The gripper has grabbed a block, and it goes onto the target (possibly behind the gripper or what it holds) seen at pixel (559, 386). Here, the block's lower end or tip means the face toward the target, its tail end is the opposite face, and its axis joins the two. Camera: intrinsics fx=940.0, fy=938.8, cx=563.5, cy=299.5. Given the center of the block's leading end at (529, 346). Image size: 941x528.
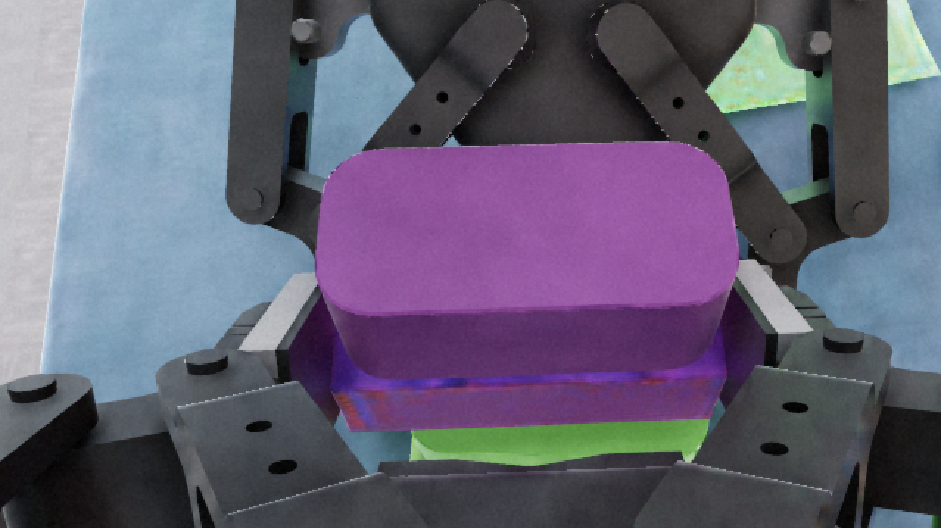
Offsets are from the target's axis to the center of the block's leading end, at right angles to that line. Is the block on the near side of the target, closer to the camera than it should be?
No

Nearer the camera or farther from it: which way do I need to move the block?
Nearer the camera.

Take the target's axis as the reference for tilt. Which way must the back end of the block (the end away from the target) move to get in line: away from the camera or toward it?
Toward it

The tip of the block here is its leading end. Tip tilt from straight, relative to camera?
6° toward the camera.

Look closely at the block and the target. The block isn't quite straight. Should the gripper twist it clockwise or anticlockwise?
clockwise

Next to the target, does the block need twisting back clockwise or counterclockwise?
clockwise

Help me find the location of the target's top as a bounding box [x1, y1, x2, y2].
[408, 317, 709, 461]

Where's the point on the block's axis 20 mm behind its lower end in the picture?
(528, 294)

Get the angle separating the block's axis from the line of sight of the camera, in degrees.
26

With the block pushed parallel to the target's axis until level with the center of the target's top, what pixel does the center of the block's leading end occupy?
(531, 377)

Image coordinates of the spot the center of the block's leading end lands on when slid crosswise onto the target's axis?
(561, 356)
